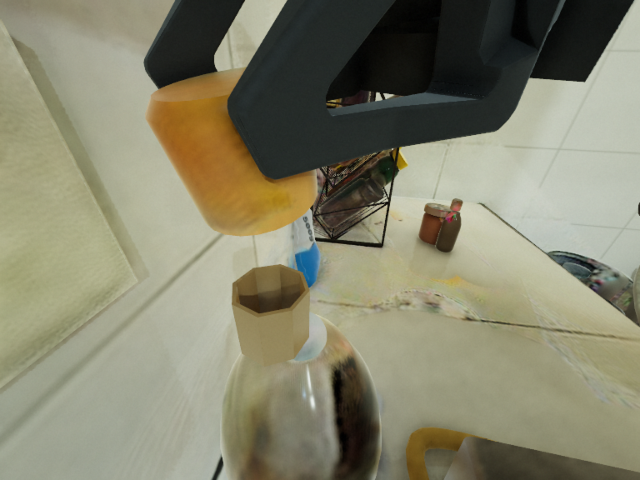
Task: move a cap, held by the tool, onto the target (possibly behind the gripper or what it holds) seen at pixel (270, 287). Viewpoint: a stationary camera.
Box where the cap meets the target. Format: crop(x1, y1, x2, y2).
crop(80, 0, 440, 360)
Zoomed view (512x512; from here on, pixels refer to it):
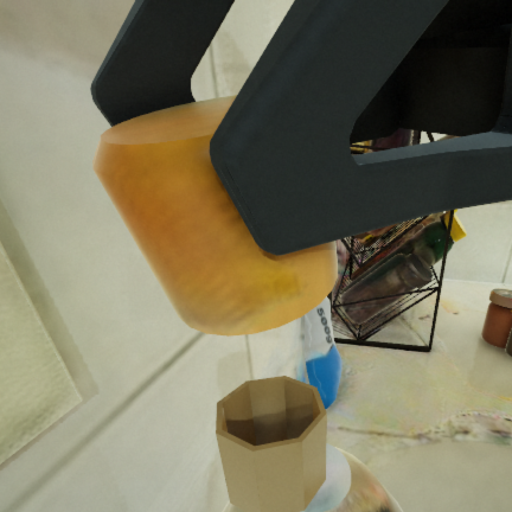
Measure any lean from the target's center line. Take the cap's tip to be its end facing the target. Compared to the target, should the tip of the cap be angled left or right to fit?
Left.
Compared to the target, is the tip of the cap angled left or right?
Right.
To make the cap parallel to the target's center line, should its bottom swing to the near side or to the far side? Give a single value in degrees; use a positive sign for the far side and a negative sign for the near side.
-13
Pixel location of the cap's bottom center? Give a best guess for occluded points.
(257, 278)
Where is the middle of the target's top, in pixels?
(271, 408)
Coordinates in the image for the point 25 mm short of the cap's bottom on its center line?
(211, 140)
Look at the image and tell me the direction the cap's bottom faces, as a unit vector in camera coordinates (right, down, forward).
[0.11, 0.71, 0.70]
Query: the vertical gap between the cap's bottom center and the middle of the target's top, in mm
34.4 mm
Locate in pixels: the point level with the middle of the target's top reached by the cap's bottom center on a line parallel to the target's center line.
(269, 408)
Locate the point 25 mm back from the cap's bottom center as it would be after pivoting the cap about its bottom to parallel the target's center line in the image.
(244, 134)
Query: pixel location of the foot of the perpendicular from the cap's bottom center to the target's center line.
(259, 278)
